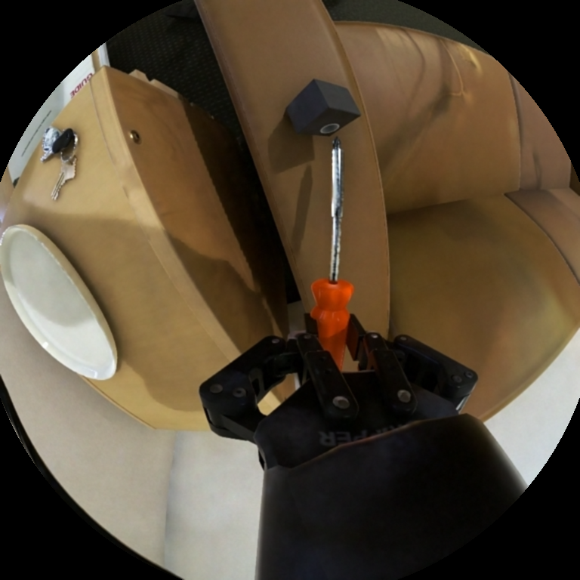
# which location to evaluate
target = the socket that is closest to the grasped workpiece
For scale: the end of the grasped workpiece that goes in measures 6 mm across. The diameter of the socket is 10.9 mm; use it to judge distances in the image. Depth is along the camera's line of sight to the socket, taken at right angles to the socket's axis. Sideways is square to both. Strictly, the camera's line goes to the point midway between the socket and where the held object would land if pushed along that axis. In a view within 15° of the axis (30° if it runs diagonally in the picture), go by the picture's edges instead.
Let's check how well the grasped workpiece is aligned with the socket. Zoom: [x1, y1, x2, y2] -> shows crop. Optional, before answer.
[290, 100, 390, 200]
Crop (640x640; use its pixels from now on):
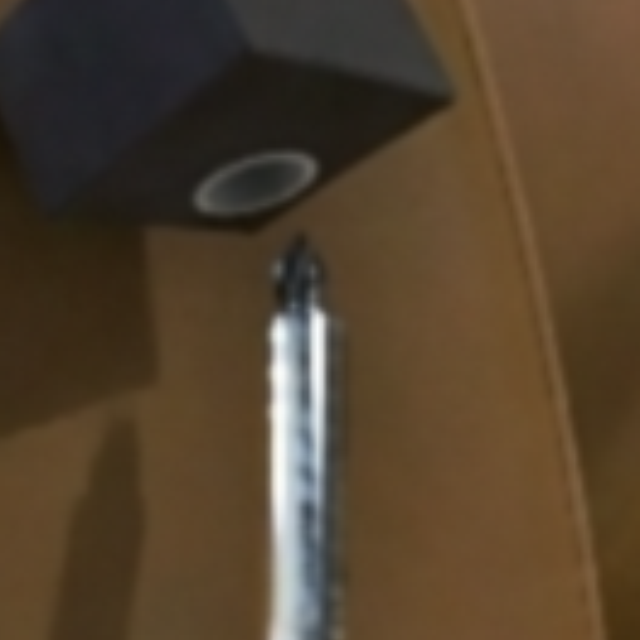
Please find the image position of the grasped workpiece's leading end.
(301, 233)
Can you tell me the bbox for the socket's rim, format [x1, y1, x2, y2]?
[205, 158, 307, 208]
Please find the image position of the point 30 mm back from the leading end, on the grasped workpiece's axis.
(304, 491)
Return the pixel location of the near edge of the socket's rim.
(246, 164)
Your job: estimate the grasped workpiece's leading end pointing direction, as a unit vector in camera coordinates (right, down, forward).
[0.01, -0.94, -0.33]
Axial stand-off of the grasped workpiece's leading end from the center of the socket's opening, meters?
0.004 m
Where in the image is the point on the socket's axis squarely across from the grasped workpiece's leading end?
(270, 216)
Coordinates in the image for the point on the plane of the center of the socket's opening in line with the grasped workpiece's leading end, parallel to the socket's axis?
(287, 201)
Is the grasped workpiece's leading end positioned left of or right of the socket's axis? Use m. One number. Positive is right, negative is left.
0.002
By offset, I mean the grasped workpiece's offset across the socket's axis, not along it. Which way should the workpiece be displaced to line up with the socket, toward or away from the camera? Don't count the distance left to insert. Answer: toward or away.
toward
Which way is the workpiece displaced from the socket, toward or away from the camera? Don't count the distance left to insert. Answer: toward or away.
away
